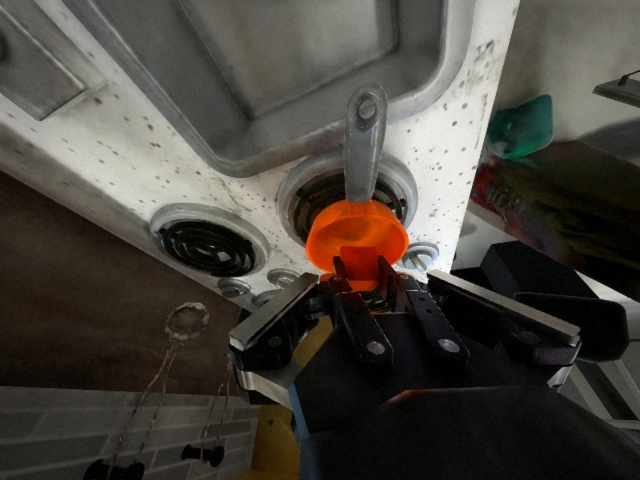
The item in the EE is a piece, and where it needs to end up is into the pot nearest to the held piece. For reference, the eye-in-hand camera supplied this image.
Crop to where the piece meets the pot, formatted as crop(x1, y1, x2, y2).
crop(250, 140, 460, 350)
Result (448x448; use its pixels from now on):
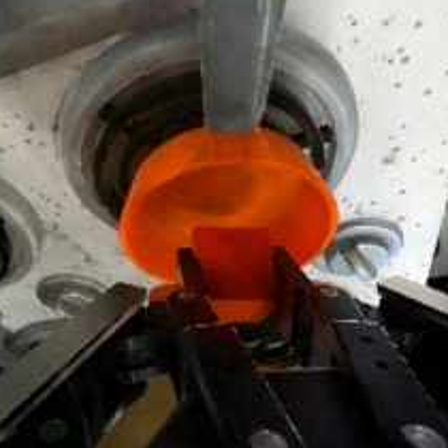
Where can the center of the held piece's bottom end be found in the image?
(224, 242)
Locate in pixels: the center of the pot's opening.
(225, 237)
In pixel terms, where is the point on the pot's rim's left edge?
(127, 247)
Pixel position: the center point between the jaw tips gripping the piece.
(228, 269)
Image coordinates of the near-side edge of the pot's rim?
(217, 165)
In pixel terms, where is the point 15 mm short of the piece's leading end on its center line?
(228, 277)
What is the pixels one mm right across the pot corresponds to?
2.4
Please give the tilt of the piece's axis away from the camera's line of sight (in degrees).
65
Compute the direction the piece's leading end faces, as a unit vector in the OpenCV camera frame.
[-0.01, -0.87, 0.50]
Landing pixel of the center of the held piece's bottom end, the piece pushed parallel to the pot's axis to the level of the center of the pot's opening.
(223, 237)
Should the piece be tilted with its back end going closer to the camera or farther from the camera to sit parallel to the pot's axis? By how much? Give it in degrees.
10° closer
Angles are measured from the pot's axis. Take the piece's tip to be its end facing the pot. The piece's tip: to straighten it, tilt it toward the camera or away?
Away, by 10°.
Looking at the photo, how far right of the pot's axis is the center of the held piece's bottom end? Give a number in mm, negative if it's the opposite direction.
-1
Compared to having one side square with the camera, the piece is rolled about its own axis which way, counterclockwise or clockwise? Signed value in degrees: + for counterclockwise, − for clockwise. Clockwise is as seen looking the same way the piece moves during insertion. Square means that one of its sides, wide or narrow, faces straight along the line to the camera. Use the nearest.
-14
